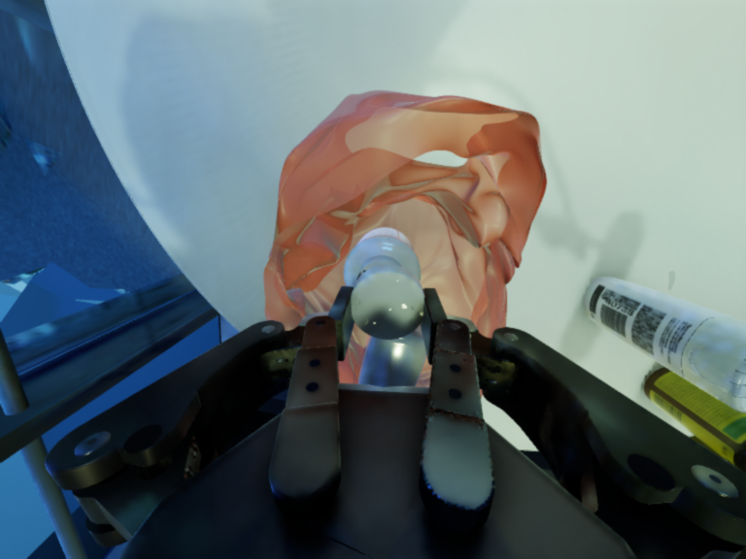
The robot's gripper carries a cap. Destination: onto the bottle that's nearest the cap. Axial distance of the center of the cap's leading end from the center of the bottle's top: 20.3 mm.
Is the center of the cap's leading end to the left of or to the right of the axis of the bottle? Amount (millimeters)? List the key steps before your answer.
Leading end at (387, 298), bottle at (380, 286)
Gap along the axis ≈ 20.3 mm
Pushed straight on, it lands at (388, 286)
Its miss has a component of 7.7 px to the right
Scale that way ≈ 1.59 px/mm
Offset = 7.7 / 1.59 = 4.8 mm
Answer: right, 4.8 mm
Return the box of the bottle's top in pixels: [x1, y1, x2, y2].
[355, 261, 405, 308]
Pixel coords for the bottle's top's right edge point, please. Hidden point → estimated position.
(405, 288)
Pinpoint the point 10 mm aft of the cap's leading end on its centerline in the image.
(387, 306)
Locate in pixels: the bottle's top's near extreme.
(382, 261)
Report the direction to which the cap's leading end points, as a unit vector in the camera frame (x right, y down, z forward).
[0.07, -0.35, 0.93]
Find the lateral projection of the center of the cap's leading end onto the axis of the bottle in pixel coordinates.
(378, 297)
